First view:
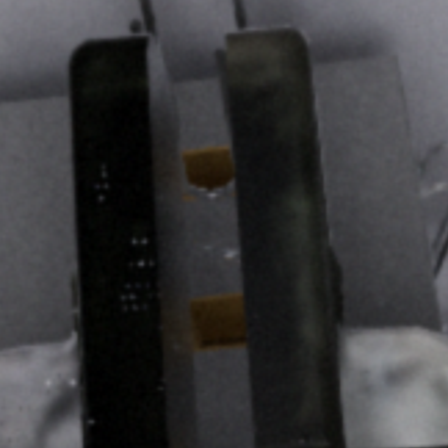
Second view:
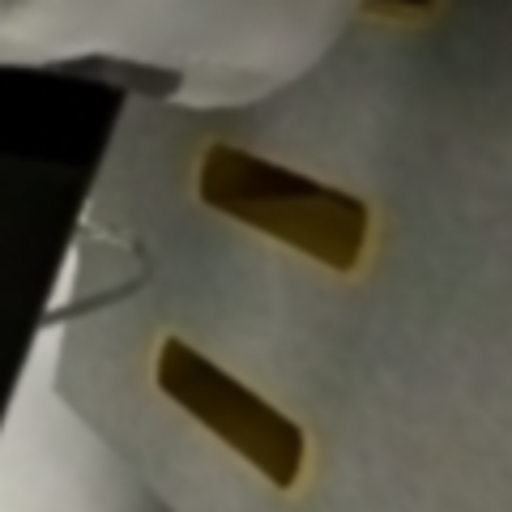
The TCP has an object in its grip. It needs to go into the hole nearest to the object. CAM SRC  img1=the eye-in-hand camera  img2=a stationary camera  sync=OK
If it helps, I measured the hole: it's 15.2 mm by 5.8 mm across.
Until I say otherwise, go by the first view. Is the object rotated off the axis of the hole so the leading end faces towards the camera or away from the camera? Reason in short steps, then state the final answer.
Leading end at (232, 256)
30 mm back along its center line: (196, 62)
If it were straight, that would be at (194, 134)
The difference has a component of 74.7 px away from the camera
At about 9.76 px/mm, that's 74.7 / 9.76 = 7.7 mm
Its back end leans asin(7.7 / 30) = 15° that way, so its leading end points towards the camera
Answer: Towards
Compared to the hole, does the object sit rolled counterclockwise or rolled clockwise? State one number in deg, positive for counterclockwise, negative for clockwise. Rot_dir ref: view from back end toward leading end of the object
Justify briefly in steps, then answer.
Across its leading end, its midline runs from (201, 259) to (263, 253)
Matched to the hole, that would run from (201, 260) to (263, 253)
So it's rolled about 1° clockwise
Answer: -1
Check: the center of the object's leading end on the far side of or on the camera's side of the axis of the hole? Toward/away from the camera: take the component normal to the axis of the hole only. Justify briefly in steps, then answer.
The first view: leading end at (232, 256), hole at (248, 319)
The second view: leading end at (140, 241), hole at (274, 200)
Let g be the gap along the axis, d the offset away from the first view's camera, and s the offset to the right in the first view
s ≈ 0.4 mm
In the first view it looks 6.9 mm out along the axis: 0.34 g + 0.94 d = 6.9
In the second view it looks 9.3 mm out along the axis: 0.66 g + 0.18 d + 0.73 s = 9.3
Solving: g = 12.9 mm, d = 2.7 mm
Answer: Far side
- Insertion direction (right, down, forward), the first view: [0.08, 0.59, 0.80]
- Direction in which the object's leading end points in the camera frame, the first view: [0.09, 0.78, 0.62]
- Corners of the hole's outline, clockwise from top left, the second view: (209, 137), (373, 204), (352, 277), (195, 198)
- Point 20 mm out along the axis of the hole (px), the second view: (67, 210)
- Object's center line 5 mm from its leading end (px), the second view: (84, 259)
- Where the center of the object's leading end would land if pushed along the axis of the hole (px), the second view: (268, 232)
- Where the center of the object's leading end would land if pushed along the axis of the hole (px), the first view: (244, 297)
